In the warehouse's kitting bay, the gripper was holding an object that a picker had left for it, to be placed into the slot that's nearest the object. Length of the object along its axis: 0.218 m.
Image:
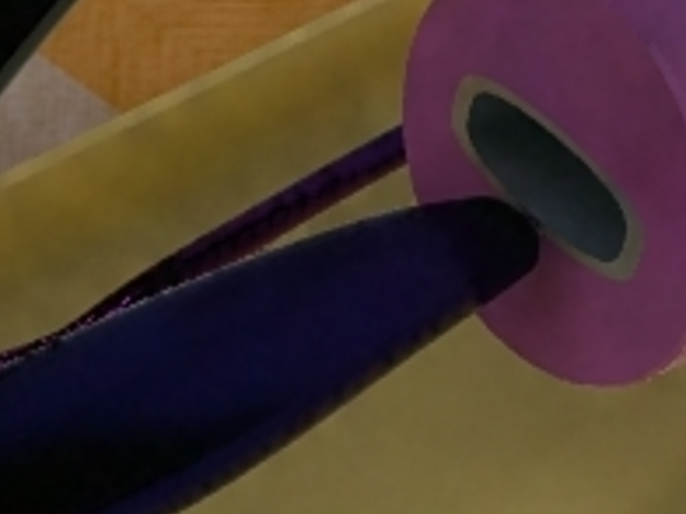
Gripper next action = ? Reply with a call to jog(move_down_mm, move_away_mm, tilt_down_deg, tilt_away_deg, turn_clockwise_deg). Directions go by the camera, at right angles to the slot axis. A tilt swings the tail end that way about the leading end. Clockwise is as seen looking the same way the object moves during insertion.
jog(-3.1, -3.6, -5, -8, 0)
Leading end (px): (528, 222)
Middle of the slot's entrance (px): (543, 175)
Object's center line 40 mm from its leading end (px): (109, 427)
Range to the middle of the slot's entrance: 18.3 cm
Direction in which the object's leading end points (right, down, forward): [0.81, -0.36, 0.46]
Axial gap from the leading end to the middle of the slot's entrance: 0.3 mm
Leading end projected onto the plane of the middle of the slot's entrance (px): (531, 220)
